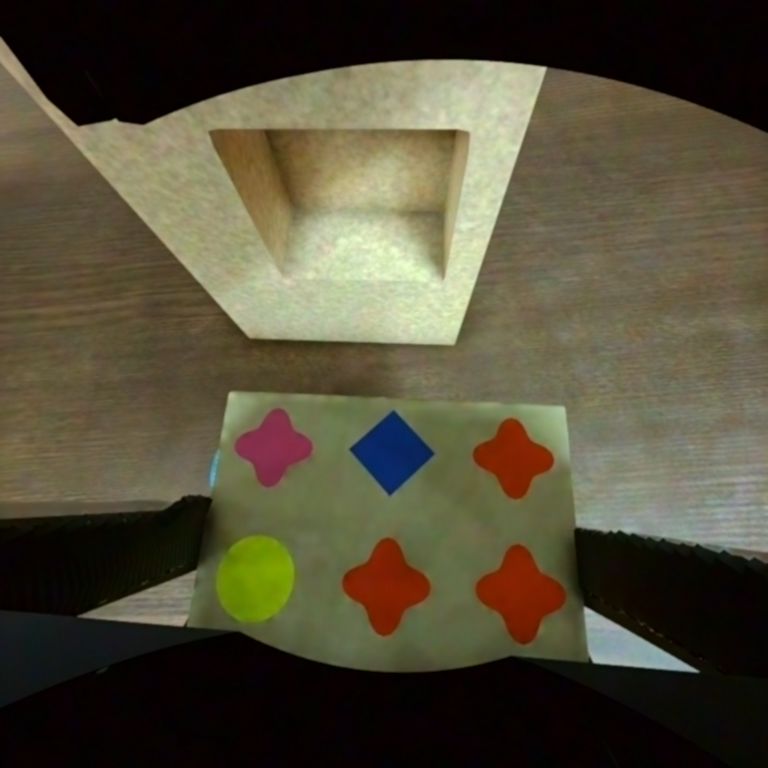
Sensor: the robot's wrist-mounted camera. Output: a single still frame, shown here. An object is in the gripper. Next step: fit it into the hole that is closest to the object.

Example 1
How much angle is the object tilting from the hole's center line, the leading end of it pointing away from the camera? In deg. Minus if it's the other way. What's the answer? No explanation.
0

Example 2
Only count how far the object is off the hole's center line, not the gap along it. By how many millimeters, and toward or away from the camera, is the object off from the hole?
2 mm toward the camera.

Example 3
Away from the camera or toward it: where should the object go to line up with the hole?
Away from it

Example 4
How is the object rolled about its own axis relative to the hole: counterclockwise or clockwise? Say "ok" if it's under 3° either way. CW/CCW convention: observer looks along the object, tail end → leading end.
ok

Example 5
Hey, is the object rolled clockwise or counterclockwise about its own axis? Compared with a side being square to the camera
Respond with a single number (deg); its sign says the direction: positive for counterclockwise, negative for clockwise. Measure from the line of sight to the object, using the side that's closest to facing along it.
0

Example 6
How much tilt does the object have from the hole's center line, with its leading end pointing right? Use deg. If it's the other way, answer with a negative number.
0
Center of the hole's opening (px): (352, 223)
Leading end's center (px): (394, 427)
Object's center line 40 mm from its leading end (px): (385, 624)
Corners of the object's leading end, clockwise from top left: (228, 384), (567, 401), (487, 450), (302, 440)
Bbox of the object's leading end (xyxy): [228, 384, 567, 450]
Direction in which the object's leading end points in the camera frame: [0.06, -0.95, 0.31]
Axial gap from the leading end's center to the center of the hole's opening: 57 mm
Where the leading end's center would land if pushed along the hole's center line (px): (404, 222)
